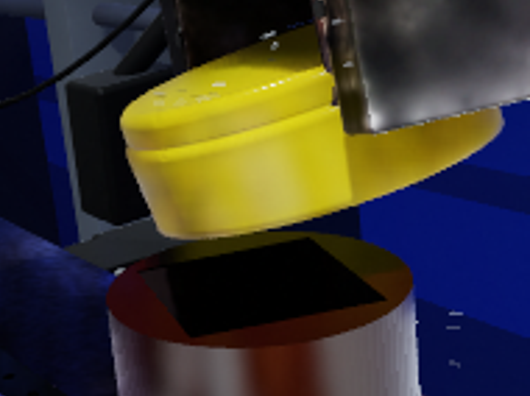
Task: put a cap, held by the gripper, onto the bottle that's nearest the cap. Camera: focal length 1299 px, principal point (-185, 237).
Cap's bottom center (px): (321, 172)
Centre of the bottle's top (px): (253, 284)
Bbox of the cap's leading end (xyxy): [157, 109, 503, 238]
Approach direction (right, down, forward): [0.19, 0.93, 0.32]
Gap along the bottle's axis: 7.5 mm
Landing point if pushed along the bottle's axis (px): (325, 231)
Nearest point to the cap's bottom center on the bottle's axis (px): (247, 222)
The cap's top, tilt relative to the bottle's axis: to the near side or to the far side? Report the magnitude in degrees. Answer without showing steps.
6.3° to the far side
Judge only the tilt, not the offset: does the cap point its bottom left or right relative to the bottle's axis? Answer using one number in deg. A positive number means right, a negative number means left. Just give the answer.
13.4
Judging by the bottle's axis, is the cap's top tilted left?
Yes
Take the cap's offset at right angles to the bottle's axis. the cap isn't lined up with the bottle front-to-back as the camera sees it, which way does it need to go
forward, toward the camera
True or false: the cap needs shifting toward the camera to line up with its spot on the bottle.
True
